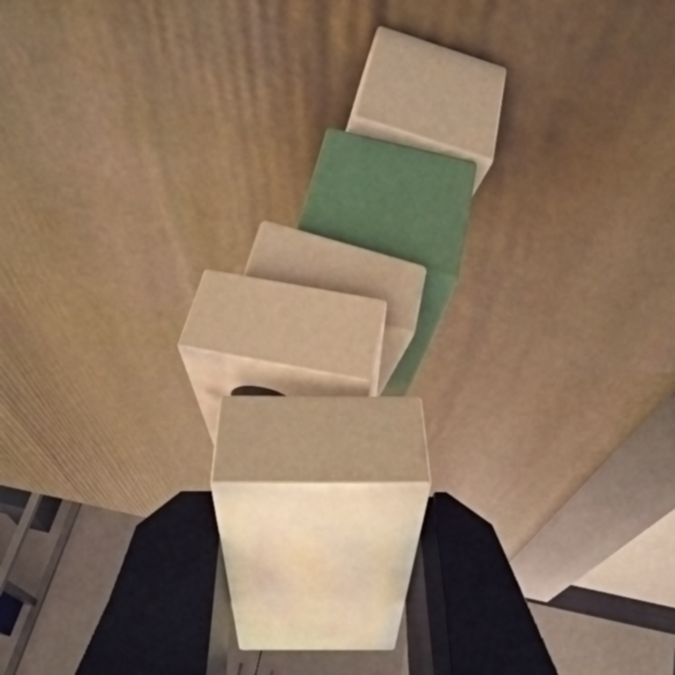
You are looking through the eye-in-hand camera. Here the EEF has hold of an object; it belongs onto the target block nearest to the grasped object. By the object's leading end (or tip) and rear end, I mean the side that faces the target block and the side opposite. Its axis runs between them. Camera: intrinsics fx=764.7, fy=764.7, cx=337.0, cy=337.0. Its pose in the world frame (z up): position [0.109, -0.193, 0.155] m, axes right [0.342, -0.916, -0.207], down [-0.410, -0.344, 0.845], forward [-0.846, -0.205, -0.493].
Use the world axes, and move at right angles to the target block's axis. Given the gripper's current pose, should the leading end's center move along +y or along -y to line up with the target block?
+y
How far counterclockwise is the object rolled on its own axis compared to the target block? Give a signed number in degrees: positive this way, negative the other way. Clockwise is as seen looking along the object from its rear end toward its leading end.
0
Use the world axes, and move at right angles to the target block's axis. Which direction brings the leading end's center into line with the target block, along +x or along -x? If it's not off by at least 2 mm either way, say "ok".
-x
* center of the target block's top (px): (283, 441)
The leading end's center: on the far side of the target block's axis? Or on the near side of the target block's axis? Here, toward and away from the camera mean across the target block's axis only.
near side
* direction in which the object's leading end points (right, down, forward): [-0.02, -0.73, 0.68]
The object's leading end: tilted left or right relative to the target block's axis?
left
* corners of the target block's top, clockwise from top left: (173, 344), (372, 382), (360, 509), (224, 481)
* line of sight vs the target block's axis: 69°
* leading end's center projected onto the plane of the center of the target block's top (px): (330, 449)
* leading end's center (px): (318, 499)
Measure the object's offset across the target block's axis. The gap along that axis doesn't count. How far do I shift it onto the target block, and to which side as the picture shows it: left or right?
9 mm to the left
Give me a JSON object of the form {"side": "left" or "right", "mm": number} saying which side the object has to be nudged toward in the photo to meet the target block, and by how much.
{"side": "left", "mm": 9}
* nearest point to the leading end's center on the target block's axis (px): (270, 490)
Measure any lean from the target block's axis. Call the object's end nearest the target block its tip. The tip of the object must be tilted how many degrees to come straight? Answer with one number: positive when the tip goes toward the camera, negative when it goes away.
+14°
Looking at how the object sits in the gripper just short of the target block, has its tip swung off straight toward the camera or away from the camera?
Its tip has swung 14° away from the camera.
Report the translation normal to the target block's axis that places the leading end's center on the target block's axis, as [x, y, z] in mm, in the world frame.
[-3.5, 7.9, 0.0]
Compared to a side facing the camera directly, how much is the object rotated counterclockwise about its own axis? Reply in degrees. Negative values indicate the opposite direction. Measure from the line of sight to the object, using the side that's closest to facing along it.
-1
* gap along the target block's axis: 9 mm
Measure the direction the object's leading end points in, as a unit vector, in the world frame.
[-0.28, 0.13, -0.95]
